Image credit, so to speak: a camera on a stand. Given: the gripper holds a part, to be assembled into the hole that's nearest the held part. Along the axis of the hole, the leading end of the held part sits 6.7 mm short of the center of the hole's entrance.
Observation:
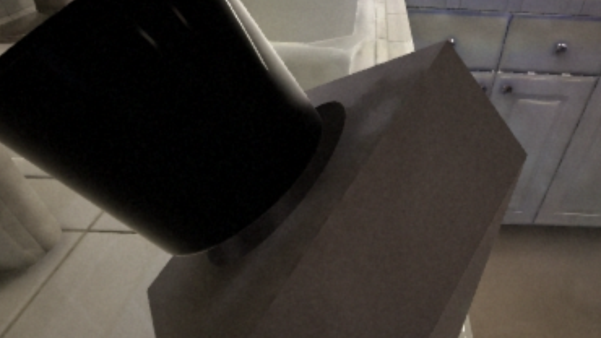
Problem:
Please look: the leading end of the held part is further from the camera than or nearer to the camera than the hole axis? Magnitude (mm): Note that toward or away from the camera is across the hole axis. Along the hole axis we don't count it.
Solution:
0.8 mm further

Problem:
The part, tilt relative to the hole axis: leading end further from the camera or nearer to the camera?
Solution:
further

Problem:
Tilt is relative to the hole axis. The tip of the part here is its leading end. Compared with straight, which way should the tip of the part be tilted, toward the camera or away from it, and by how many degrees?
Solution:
Toward the camera, 5°
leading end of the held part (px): (246, 179)
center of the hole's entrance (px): (272, 177)
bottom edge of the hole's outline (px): (207, 258)
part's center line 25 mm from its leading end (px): (192, 126)
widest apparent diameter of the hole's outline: 206 px
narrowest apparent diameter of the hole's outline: 61 px
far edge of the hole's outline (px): (252, 164)
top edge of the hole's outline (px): (333, 101)
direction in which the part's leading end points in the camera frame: [0.50, 0.65, 0.57]
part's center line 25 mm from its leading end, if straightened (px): (183, 134)
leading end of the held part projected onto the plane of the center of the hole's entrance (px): (261, 190)
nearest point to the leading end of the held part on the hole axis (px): (258, 166)
